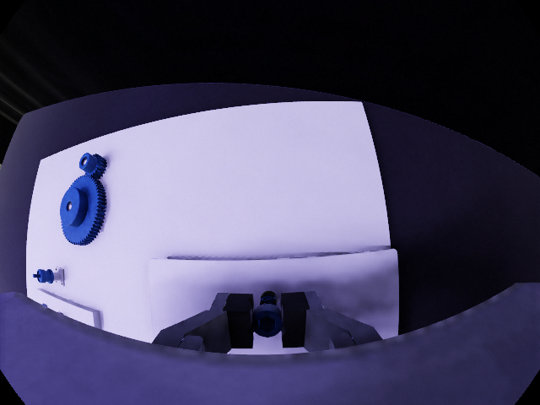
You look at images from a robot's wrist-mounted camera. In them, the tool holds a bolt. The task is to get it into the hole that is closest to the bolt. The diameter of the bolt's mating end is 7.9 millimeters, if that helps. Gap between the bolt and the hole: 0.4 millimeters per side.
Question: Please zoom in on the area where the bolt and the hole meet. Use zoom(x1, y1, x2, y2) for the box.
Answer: zoom(220, 250, 320, 350)
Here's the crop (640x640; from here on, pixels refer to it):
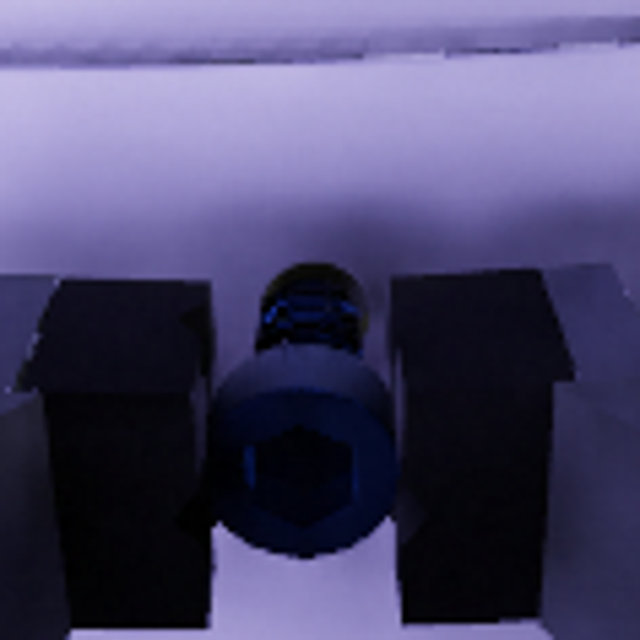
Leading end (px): (309, 322)
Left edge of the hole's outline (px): (261, 312)
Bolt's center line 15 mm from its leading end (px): (305, 395)
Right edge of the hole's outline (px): (369, 314)
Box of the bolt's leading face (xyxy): [259, 276, 359, 366]
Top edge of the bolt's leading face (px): (309, 276)
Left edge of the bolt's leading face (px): (258, 322)
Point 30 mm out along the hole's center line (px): (276, 403)
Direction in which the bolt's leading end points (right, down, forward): [0.01, 0.09, 1.00]
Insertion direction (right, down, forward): [0.08, 0.24, 0.97]
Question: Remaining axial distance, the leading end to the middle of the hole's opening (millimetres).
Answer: Can't tell exactly from nearly end-on: probably 3 to 16 mm. A look from the side would settle it.
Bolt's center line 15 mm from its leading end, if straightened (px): (290, 364)
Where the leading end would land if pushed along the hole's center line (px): (315, 308)
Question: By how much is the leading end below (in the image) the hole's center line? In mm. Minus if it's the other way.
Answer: 0
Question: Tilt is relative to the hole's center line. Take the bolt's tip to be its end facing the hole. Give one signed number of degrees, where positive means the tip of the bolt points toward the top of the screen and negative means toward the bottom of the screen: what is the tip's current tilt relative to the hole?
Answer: 9
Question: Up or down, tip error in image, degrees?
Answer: Up 9°
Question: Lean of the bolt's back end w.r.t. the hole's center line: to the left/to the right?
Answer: Right
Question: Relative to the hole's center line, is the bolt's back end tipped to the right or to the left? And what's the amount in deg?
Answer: Right, 4°
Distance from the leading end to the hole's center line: 0 mm
